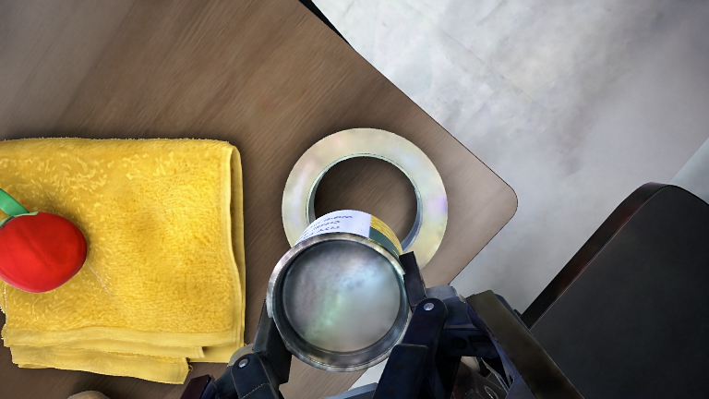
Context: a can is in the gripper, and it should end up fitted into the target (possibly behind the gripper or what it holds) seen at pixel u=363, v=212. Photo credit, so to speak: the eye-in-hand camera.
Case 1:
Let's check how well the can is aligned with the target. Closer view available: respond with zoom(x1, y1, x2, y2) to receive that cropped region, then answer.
zoom(200, 100, 470, 370)
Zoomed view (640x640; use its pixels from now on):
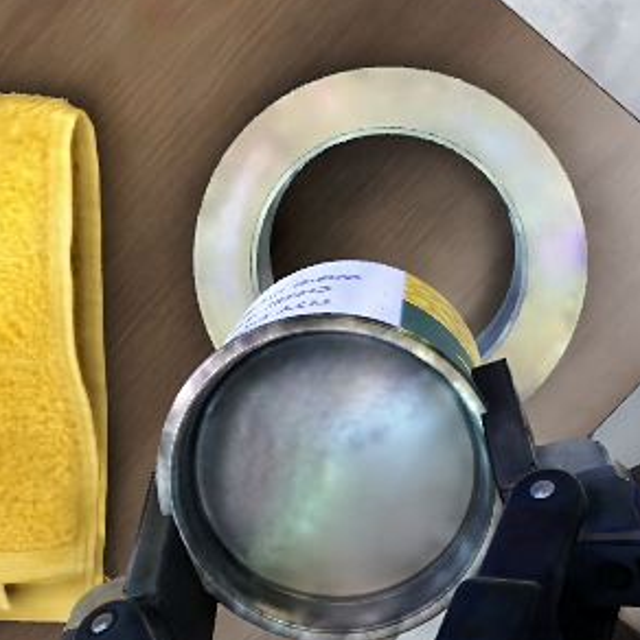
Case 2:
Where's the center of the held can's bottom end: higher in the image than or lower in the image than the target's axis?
Lower
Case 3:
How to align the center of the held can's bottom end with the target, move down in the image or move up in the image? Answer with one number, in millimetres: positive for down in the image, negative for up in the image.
-20.7
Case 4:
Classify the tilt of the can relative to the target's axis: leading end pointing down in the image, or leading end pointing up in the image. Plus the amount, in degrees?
1° up
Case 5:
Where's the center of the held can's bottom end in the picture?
(352, 387)
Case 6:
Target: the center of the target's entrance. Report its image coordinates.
(388, 266)
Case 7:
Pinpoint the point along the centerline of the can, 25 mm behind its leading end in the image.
(344, 425)
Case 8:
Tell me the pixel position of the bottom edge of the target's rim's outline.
(387, 394)
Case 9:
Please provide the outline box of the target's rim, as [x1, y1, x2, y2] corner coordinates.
[257, 133, 521, 392]
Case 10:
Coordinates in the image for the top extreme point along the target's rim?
(388, 132)
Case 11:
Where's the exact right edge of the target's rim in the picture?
(523, 267)
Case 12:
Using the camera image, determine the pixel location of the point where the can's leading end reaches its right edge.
(483, 389)
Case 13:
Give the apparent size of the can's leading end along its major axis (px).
261
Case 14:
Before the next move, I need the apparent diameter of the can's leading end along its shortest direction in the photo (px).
246
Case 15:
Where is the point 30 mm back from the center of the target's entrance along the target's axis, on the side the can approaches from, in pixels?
(384, 289)
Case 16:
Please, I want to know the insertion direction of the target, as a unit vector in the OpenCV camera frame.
[0.05, -0.16, 0.98]
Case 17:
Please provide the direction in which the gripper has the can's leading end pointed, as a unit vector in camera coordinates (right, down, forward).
[0.06, -0.18, 0.98]
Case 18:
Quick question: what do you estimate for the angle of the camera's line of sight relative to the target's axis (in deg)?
11
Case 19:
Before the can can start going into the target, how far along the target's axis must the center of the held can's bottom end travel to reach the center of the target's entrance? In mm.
Can't tell exactly from nearly end-on: probably 40 to 69 mm. A side view would help.
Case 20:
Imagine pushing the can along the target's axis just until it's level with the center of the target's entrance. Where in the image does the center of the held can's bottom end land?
(363, 336)
